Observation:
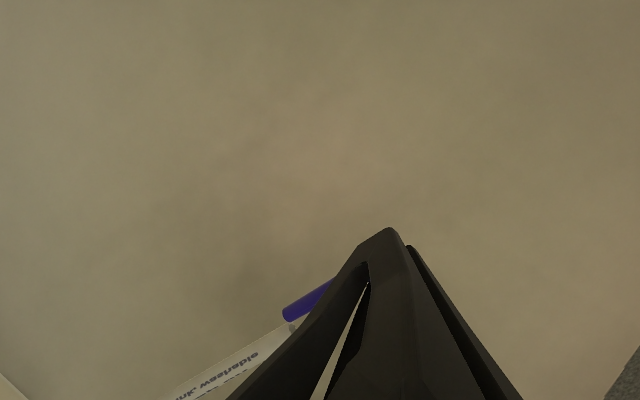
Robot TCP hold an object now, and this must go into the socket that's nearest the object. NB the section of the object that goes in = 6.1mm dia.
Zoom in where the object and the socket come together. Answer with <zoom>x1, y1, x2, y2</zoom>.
<zoom>220, 240, 340, 360</zoom>
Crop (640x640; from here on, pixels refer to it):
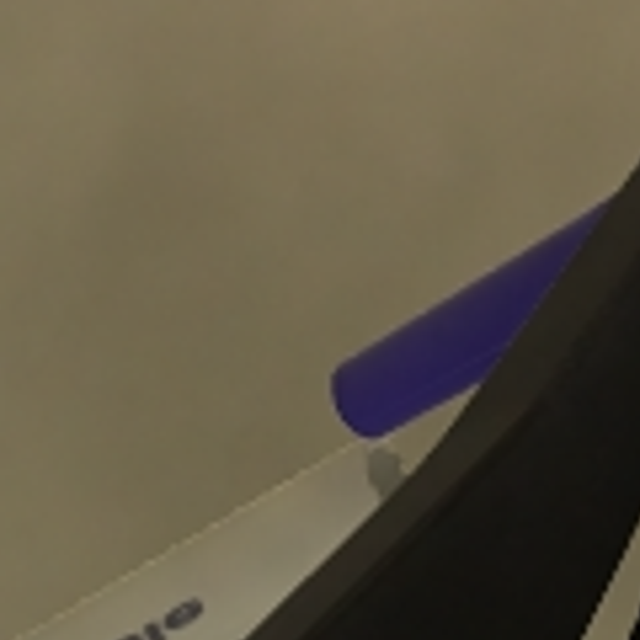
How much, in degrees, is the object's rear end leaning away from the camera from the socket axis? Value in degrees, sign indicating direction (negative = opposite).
-26.3
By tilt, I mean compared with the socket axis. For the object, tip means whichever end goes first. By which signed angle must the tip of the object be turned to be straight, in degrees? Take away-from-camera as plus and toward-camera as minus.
-26.3°
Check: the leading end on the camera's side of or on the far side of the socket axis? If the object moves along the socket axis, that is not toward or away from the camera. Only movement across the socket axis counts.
camera's side
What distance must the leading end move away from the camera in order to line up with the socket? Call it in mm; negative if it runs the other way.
+7
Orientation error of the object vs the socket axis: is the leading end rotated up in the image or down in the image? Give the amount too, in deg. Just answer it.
0.8 degrees up
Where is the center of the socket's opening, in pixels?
(392, 486)
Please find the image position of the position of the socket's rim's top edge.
(370, 443)
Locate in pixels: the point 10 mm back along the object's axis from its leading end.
(455, 344)
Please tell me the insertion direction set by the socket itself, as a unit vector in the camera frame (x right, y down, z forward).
[-0.84, 0.53, 0.13]
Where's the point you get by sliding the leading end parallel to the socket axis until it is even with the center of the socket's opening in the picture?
(321, 422)
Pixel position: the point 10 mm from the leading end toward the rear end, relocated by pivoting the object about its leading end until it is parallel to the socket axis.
(484, 326)
